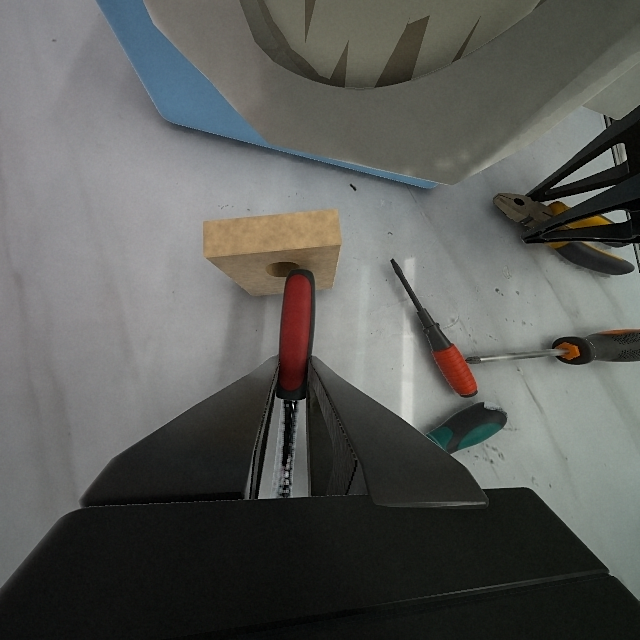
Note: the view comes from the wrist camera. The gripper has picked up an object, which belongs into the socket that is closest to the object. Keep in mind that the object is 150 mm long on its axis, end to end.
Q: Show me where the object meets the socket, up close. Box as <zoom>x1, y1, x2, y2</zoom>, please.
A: <zoom>230, 230, 380, 380</zoom>
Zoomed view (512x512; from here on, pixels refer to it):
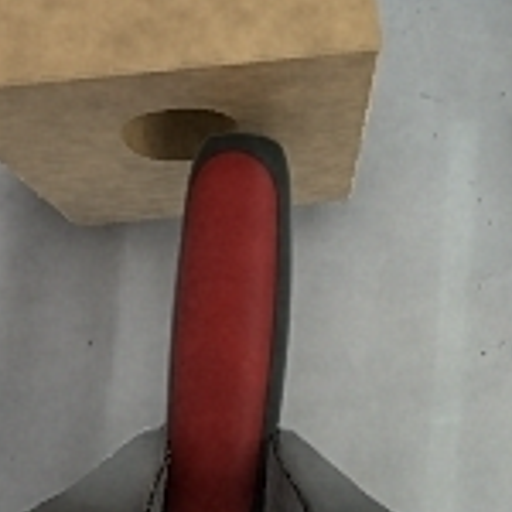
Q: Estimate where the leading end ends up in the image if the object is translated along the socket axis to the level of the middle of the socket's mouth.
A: (244, 133)
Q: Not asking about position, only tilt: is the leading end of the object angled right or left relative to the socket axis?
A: right
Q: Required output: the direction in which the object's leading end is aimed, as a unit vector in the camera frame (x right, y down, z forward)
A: [0.08, -0.98, 0.17]
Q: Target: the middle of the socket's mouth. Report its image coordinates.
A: (183, 137)
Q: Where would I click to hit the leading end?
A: (245, 139)
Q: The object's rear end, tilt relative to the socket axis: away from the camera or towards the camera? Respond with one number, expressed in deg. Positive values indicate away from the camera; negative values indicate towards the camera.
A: 0.0
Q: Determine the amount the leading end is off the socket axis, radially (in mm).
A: 10.1 mm
